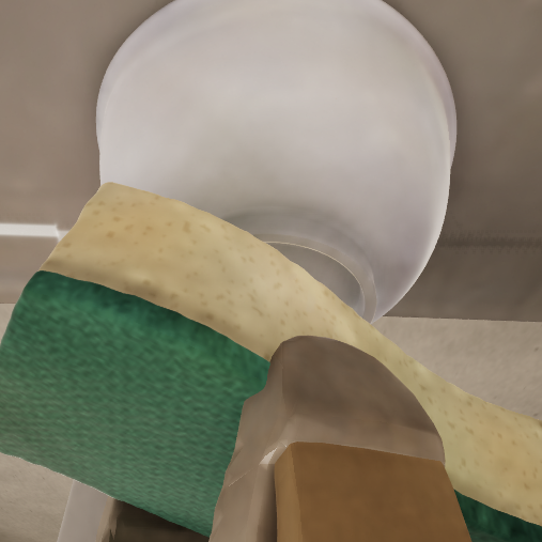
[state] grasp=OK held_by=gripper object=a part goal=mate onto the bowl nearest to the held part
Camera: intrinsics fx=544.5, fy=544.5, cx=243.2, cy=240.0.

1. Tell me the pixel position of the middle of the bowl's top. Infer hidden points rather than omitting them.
x=268, y=308
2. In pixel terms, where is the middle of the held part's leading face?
x=265, y=374
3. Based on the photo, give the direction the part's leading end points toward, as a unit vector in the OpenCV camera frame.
[0.22, -0.67, 0.71]
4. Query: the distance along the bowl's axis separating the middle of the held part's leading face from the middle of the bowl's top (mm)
23.1 mm
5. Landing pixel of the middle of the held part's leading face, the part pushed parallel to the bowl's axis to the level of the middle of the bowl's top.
x=268, y=299
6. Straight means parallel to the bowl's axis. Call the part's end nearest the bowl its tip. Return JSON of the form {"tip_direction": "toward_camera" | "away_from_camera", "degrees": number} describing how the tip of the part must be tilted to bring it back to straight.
{"tip_direction": "toward_camera", "degrees": 2}
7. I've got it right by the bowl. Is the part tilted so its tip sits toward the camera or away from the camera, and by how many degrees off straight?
Tip away from the camera, 2°
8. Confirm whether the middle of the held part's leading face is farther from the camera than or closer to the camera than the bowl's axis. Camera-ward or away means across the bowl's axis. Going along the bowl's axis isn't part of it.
Closer
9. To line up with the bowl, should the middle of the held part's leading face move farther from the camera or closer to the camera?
Farther
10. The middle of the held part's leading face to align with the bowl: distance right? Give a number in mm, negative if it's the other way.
+0.1
